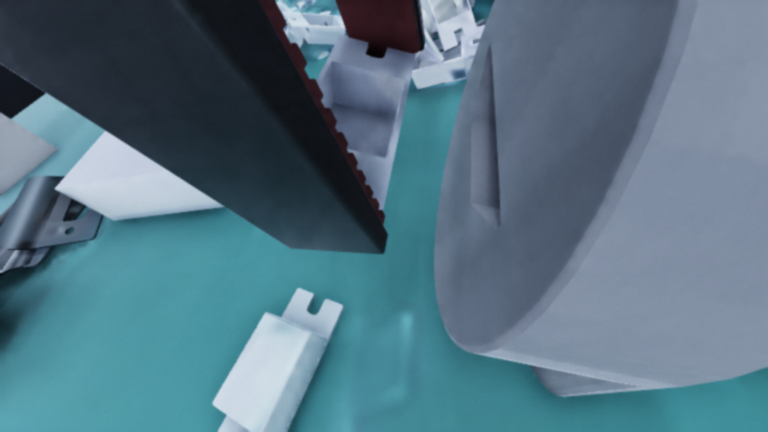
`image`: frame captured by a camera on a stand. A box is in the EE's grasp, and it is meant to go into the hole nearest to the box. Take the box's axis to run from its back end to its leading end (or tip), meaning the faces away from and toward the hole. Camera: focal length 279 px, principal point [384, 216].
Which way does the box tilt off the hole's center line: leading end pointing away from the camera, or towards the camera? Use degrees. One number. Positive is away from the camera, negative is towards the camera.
1

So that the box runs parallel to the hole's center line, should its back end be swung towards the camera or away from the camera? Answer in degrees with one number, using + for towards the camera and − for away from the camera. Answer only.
-1

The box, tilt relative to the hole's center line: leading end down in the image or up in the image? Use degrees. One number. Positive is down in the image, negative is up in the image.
1

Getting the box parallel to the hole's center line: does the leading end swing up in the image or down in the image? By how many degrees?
Up, 1°

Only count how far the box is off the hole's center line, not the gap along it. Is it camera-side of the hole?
No.

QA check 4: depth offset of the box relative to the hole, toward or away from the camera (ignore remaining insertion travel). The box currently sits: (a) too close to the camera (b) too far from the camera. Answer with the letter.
b

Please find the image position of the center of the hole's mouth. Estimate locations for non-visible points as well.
[481, 135]

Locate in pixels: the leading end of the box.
[399, 135]

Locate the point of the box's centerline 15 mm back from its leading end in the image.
[346, 125]

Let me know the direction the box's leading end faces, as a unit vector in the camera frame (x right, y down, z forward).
[0.98, 0.20, -0.01]

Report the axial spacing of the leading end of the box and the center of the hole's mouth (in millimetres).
20.6 mm

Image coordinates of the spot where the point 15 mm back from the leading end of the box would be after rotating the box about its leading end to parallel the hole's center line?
[346, 125]

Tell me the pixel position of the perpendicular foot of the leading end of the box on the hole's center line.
[401, 120]

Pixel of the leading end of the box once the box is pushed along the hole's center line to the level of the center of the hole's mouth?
[472, 149]
